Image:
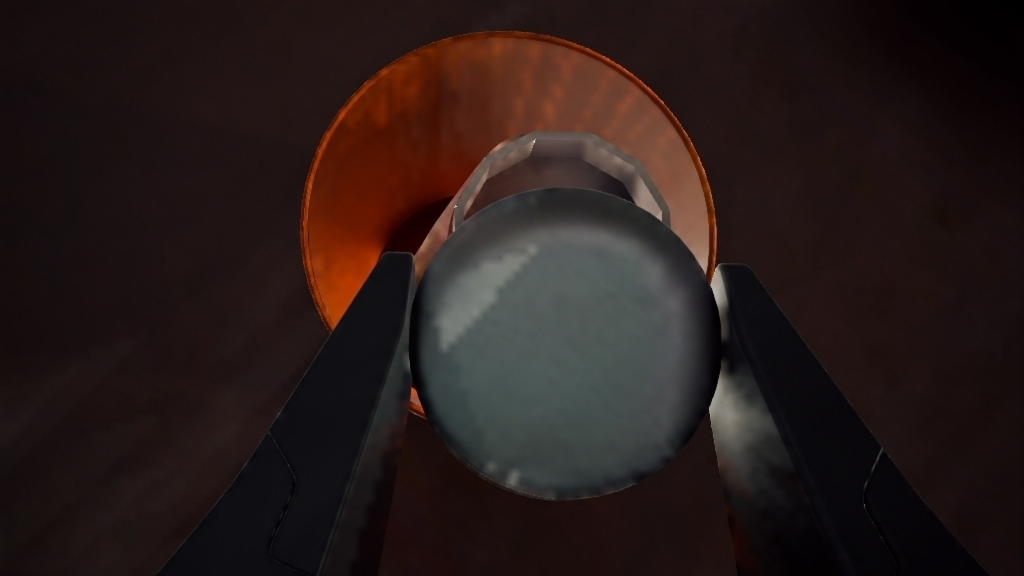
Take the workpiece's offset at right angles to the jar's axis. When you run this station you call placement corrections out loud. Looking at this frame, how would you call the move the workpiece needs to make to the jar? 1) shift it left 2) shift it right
2

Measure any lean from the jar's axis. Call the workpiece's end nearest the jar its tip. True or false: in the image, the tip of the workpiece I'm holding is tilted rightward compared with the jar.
True

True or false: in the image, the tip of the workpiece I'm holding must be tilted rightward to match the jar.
False

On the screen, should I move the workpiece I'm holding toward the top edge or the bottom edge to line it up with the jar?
top

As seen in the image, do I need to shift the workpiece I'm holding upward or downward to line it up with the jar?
upward
